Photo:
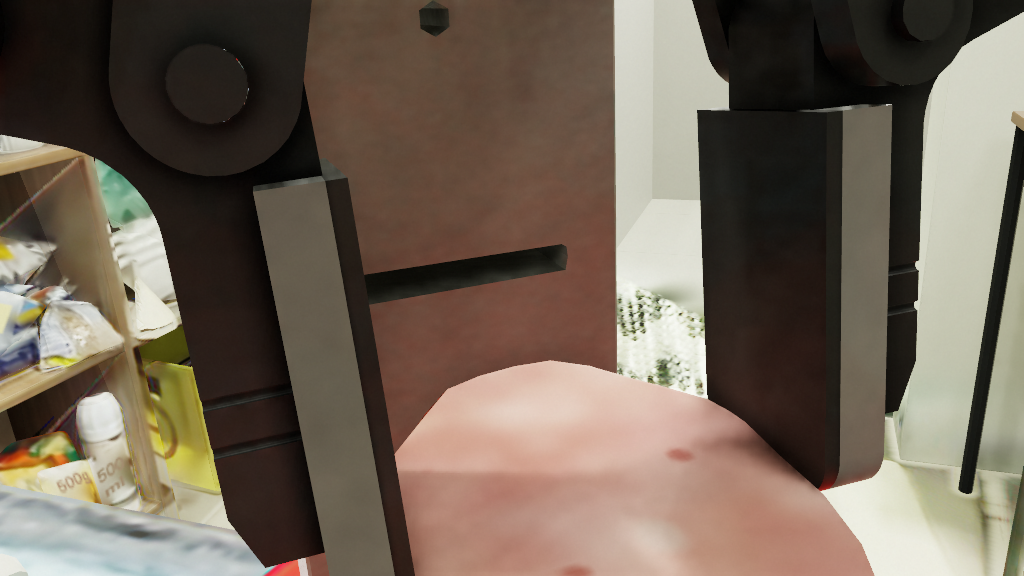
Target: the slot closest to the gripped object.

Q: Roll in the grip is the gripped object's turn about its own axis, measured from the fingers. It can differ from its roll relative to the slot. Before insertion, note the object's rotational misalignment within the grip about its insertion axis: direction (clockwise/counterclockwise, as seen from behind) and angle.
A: Counterclockwise, 2°

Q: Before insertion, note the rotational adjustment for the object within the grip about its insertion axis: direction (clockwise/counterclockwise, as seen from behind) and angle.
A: Clockwise, 2°

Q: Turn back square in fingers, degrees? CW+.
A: +2°

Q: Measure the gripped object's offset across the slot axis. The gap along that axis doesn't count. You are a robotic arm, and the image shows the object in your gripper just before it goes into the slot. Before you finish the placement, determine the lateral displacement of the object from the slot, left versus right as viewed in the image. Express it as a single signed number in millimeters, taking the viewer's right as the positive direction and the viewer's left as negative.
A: -6.1 mm

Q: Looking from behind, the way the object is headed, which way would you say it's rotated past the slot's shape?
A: Counterclockwise.

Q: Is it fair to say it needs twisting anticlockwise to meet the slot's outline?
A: No

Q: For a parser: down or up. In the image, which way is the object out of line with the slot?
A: down
